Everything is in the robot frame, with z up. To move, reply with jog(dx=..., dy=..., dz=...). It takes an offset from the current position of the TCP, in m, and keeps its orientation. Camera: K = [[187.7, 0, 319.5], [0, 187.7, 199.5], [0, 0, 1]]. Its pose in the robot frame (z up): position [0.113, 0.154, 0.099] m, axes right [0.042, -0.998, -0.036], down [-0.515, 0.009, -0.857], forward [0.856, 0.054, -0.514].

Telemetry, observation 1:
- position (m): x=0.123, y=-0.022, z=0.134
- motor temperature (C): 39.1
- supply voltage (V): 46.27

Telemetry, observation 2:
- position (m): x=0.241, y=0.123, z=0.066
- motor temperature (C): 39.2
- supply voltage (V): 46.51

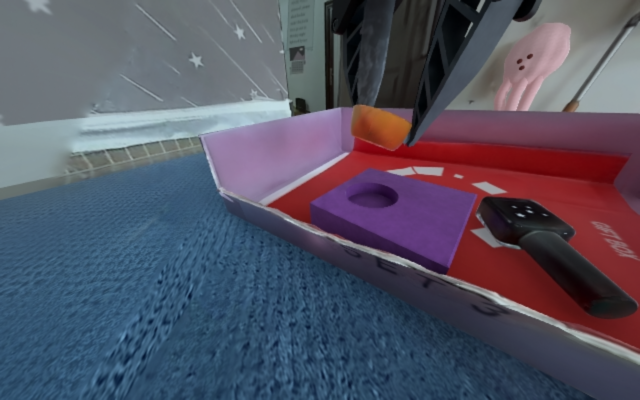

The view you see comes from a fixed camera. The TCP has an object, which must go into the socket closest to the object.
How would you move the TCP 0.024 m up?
jog(dx=0.000, dy=0.000, dz=0.024)

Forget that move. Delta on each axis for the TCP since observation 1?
x=0.118, y=0.145, z=-0.068
